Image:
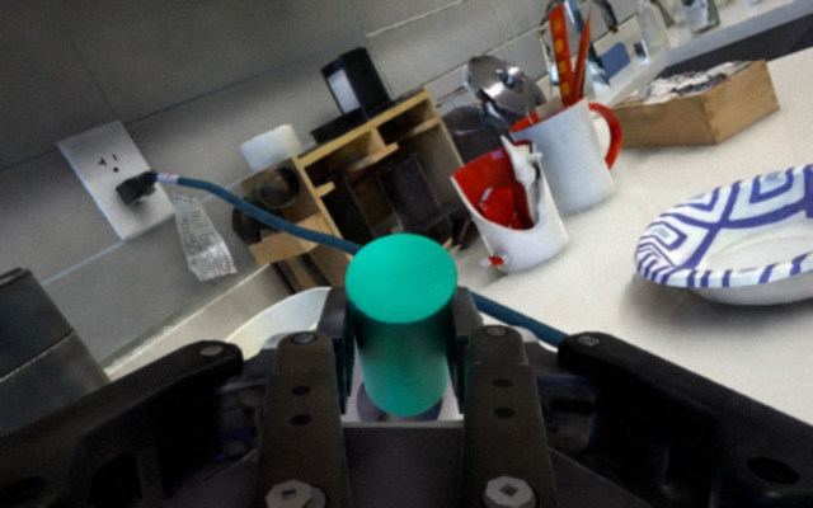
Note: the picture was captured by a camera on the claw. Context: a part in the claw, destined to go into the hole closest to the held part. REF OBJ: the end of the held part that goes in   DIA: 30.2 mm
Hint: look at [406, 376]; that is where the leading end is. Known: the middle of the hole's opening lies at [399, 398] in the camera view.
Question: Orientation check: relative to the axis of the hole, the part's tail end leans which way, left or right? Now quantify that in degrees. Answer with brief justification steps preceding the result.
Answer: Leading end at [406, 376]
50 mm back along its center line: [400, 297]
If it were straight, that would be at [381, 302]
The difference has a component of 19.7 px right
At about 3.55 px/mm, that's 19.7 / 3.55 = 5.5 mm
Its tail end leans asin(5.5 / 50) = 6° that way, so its leading end points left
Final answer: Right, 6°
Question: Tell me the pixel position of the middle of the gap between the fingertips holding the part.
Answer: [402, 319]
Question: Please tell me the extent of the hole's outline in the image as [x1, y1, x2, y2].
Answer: [356, 358, 442, 441]
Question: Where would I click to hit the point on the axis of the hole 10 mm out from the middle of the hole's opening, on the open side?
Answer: [395, 387]
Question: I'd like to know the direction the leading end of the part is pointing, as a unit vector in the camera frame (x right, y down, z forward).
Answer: [0.03, 0.62, 0.78]
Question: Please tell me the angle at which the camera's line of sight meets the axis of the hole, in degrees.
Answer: 24°
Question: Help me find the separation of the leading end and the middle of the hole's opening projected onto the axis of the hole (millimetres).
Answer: 14.2 mm
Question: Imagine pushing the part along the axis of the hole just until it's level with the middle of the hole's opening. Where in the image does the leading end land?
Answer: [411, 391]
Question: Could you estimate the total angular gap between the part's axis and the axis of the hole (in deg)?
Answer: 6°
